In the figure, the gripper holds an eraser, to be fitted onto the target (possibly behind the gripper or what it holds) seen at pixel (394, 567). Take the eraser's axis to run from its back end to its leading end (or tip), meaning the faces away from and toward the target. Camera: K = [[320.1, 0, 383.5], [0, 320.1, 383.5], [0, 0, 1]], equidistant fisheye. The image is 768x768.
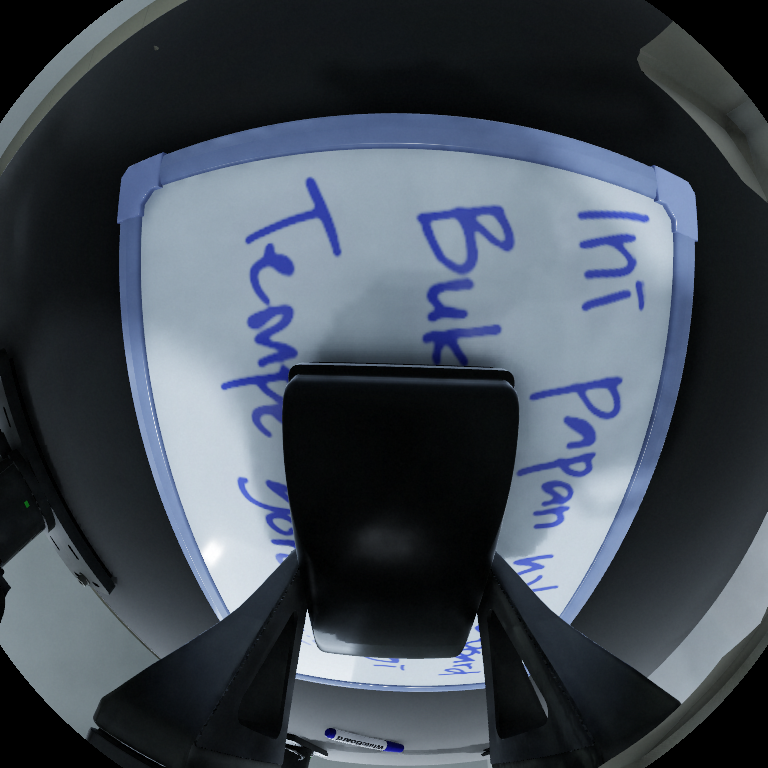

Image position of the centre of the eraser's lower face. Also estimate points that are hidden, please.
[395, 536]
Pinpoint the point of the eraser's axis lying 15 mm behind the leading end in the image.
[394, 569]
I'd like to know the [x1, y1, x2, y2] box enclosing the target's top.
[144, 185, 677, 679]
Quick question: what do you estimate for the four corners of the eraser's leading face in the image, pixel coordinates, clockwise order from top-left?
[299, 361], [504, 367], [455, 629], [325, 624]
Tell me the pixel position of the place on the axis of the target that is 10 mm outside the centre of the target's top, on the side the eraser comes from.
[393, 587]
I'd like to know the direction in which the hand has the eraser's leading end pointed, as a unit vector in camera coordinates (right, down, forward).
[0.05, -0.21, 0.98]
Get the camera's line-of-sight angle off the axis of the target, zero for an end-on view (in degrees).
50°
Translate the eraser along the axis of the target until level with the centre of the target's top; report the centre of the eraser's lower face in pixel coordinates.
[396, 522]
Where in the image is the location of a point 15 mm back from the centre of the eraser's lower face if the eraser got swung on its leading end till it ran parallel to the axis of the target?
[392, 572]
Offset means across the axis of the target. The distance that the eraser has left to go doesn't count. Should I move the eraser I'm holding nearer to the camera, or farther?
I should move it farther.
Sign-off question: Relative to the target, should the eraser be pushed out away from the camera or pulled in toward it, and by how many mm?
Out away from the camera, 24.3 mm
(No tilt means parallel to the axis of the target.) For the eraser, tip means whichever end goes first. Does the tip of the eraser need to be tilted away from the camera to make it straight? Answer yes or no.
no
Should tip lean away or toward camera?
toward
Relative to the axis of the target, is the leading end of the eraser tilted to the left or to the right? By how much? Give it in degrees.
left, 1°
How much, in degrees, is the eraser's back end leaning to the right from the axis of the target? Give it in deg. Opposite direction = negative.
1
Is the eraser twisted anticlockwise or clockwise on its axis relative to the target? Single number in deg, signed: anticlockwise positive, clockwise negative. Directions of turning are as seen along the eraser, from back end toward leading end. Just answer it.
1
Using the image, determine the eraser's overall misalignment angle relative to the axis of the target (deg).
5°
